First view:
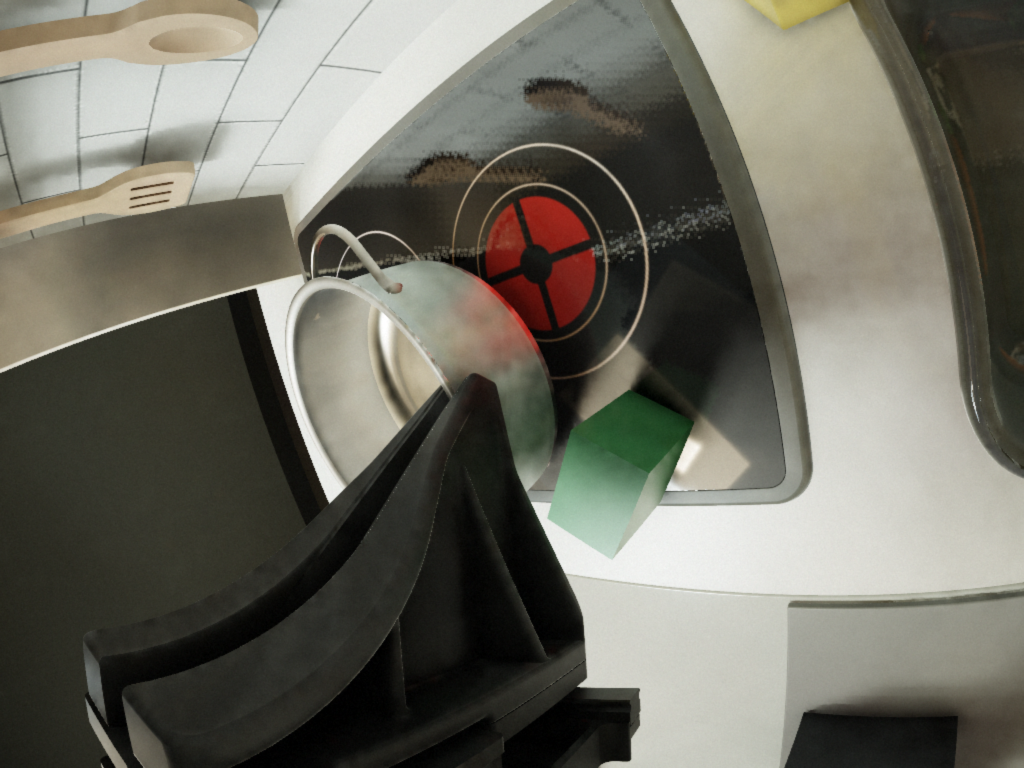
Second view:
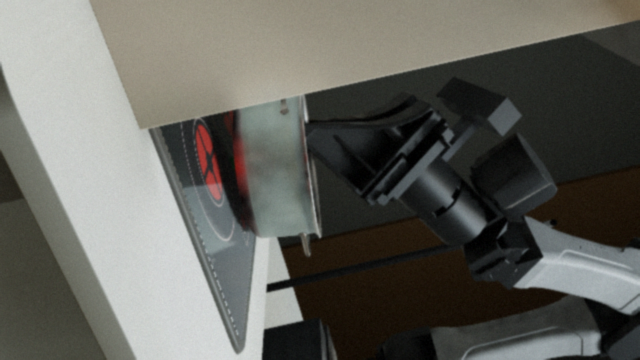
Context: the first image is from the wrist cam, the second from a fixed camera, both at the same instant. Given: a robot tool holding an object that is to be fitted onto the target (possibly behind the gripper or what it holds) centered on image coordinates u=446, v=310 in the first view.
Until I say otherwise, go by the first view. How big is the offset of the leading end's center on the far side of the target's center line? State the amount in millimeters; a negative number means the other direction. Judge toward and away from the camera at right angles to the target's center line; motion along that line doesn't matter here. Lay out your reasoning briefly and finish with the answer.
The first view: leading end at (460, 379), target at (446, 310)
The second view: leading end at (244, 168), target at (220, 137)
Let g be the gap along the axis, d the offset away from the first view's camera, and s the offset downward in the first view
s ≈ 31.6 mm
In the first view it looks 1.7 mm out along the axis: 0.76 g + 0.65 d - 0.06 s = 1.7
In the second view it looks 11.9 mm out along the axis: 0.98 g - 0.19 d + 0.07 s = 11.9
Solving: g = 8.9 mm, d = -4.9 mm
Answer: -4.9
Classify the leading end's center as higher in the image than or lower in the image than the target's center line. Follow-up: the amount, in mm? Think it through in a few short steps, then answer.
Leading end at (460, 379), target at (446, 310)
Gap along the axis ≈ 9.0 mm
Pushed straight on, it lands at (474, 373)
Its miss has a component of 69.0 px down in the image
Scale that way ≈ 2.18 px/mm
Offset = 69.0 / 2.18 = 31.7 mm
Answer: lower, 31.7 mm
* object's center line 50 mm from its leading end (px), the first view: (371, 431)
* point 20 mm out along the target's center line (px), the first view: (412, 318)
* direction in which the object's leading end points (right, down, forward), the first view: [0.60, -0.40, 0.69]
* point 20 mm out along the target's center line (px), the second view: (245, 130)
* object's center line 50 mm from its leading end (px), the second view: (308, 160)
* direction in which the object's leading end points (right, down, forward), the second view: [-0.99, 0.12, 0.03]
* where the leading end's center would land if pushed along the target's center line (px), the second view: (233, 171)
